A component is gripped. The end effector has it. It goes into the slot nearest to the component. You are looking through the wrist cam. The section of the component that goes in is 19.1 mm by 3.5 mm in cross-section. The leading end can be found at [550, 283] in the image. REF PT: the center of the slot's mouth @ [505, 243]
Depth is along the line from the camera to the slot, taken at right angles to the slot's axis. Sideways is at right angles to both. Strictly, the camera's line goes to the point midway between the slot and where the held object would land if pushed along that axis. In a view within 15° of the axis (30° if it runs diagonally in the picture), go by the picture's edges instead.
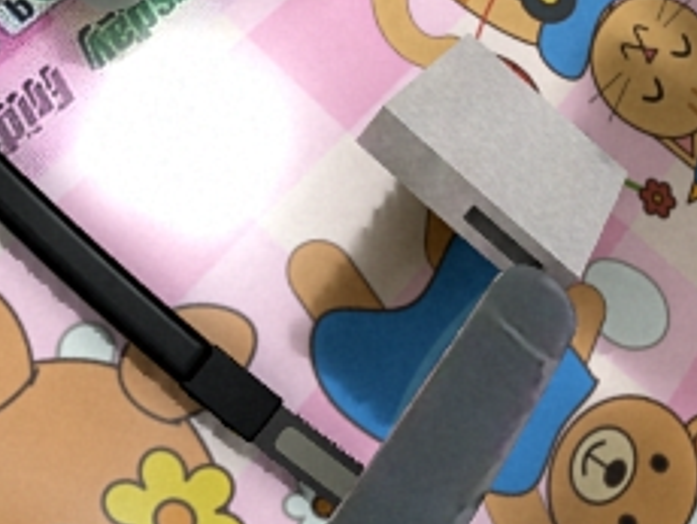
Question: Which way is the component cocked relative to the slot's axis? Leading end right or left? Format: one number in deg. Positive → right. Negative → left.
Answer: 1.8

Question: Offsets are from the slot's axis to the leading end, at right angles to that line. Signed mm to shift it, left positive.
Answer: 11.7 mm

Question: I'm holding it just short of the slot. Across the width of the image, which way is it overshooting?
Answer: To the right.

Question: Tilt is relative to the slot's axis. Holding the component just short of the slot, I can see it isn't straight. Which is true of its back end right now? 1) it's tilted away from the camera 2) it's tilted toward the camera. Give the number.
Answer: 1

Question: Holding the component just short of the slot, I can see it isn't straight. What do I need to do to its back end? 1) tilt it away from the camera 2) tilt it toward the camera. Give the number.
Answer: 2

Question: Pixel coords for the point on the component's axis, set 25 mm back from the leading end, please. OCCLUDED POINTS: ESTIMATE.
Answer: [497, 370]

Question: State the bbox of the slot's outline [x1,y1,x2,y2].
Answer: [461, 204, 548, 282]

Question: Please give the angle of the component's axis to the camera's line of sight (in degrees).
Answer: 47.7

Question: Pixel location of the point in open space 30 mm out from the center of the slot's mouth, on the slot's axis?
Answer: [454, 322]

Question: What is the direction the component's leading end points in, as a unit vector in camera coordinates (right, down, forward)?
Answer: [0.42, -0.47, 0.78]

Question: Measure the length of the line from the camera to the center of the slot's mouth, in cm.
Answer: 20.1 cm

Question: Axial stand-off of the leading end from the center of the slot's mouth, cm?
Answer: 0.30 cm

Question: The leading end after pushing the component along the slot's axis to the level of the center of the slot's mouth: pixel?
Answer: [554, 276]

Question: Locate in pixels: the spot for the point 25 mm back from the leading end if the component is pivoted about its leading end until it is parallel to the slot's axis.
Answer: [513, 352]

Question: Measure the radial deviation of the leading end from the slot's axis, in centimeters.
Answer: 1.17
